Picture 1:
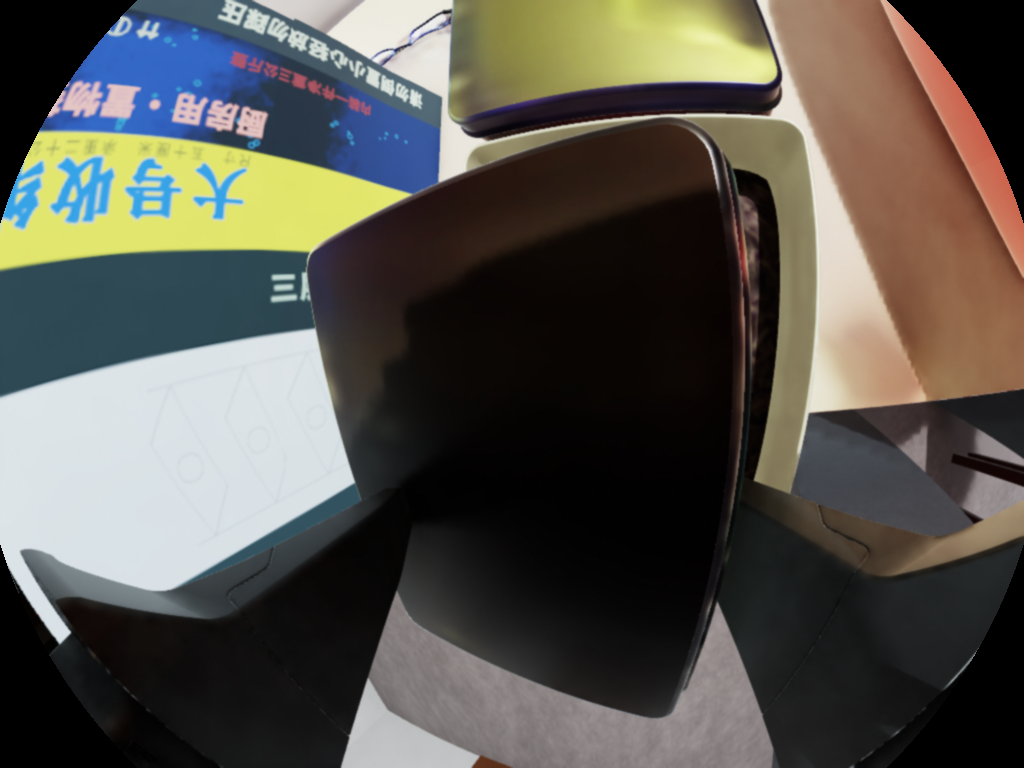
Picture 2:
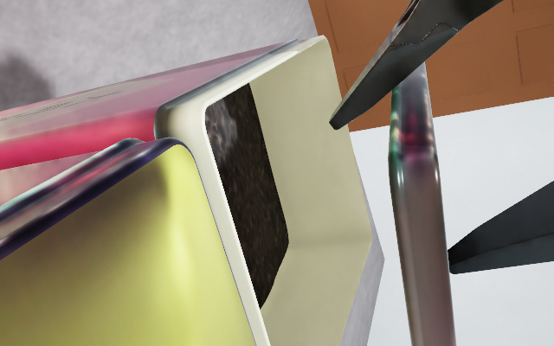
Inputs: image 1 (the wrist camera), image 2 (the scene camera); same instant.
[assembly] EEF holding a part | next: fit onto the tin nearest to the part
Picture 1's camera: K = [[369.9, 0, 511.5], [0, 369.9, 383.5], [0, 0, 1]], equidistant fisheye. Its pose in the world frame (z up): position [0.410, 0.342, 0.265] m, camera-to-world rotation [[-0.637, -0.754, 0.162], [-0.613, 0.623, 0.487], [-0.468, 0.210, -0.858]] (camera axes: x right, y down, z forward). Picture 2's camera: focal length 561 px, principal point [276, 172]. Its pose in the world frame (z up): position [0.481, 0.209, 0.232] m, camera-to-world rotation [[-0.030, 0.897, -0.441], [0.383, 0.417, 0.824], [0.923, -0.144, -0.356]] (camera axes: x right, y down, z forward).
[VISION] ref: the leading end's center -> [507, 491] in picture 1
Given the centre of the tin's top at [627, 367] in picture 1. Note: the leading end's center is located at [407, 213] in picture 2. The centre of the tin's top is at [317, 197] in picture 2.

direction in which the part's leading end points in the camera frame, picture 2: [-0.96, 0.10, 0.26]
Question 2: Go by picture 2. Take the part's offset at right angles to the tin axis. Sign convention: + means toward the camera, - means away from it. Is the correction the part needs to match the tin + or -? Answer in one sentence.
The correction is +.
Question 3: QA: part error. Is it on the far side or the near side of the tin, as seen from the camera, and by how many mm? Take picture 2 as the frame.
Far side, 30.7 mm
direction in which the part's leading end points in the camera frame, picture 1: [0.53, -0.28, 0.80]
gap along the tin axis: 22.6 mm
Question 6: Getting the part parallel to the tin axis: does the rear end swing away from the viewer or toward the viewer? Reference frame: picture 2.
toward
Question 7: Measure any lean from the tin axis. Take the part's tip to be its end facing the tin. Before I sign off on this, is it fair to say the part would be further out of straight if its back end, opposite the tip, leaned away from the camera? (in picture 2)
Yes
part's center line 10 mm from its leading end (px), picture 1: [480, 515]
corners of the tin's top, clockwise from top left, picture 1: [461, 146], [805, 118], [753, 596], [476, 536]
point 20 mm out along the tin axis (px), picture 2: [380, 188]
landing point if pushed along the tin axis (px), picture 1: [547, 453]
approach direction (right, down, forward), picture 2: [-0.92, 0.14, 0.36]
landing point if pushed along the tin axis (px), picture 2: [345, 221]
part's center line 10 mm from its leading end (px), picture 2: [437, 211]
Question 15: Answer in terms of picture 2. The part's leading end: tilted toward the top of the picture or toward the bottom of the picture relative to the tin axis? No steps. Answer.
up
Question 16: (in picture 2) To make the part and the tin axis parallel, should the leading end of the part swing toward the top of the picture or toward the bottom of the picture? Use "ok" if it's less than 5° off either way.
ok
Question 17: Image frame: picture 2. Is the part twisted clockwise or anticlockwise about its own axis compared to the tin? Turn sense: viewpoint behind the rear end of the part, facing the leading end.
anticlockwise
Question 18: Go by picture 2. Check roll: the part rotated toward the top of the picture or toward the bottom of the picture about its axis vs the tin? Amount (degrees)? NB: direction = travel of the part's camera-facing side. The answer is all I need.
down, 5°
